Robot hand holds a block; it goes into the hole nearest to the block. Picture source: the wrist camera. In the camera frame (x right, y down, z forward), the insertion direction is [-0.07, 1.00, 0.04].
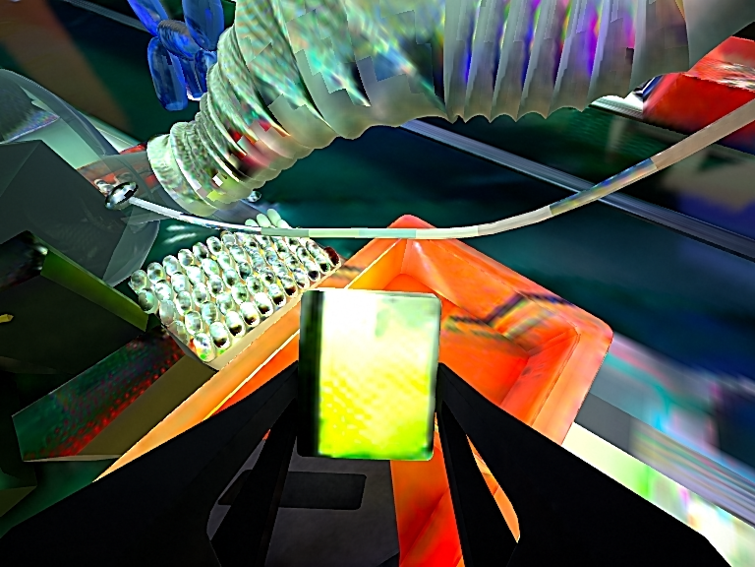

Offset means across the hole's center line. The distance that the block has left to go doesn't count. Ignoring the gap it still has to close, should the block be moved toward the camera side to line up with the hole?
No

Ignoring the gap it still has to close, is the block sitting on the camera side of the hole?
Yes

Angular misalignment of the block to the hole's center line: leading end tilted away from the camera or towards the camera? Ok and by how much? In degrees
1 degree away

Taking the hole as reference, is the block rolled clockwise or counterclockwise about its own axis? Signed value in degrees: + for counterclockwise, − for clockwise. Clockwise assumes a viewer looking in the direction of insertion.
0

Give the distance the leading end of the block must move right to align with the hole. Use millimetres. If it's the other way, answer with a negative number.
-28

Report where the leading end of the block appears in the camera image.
[367, 446]

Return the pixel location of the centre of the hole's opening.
[297, 488]

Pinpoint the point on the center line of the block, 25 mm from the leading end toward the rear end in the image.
[371, 387]

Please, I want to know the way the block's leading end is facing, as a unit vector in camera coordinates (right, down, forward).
[-0.06, 1.00, 0.07]

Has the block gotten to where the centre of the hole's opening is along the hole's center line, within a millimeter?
no

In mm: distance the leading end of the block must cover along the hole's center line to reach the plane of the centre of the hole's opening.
20 mm

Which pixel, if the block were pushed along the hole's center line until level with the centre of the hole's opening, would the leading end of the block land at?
[364, 492]
